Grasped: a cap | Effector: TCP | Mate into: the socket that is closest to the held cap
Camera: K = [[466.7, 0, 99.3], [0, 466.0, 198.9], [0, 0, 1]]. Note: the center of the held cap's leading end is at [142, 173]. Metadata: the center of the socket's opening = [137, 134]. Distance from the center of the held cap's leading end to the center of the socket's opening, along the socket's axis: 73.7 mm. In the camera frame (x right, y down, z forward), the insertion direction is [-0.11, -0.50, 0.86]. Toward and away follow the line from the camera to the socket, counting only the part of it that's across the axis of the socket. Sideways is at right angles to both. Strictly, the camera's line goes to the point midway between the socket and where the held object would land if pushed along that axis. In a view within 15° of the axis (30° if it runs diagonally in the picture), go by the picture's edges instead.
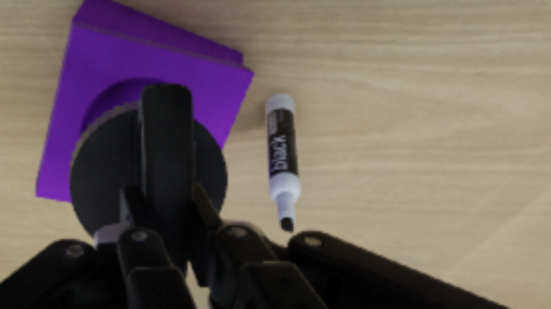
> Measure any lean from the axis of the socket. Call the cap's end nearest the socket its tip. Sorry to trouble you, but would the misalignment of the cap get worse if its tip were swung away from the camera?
Yes
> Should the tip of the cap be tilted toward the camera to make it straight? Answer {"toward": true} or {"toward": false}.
{"toward": true}
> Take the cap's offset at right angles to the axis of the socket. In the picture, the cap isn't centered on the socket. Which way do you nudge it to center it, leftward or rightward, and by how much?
Rightward, 6 mm
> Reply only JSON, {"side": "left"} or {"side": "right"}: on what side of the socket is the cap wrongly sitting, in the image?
{"side": "left"}
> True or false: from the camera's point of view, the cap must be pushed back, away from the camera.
True
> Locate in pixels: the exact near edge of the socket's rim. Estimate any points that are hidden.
[115, 82]
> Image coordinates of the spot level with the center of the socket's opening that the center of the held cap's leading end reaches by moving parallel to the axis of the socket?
[120, 118]
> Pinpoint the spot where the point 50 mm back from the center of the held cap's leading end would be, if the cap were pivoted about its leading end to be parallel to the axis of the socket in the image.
[167, 234]
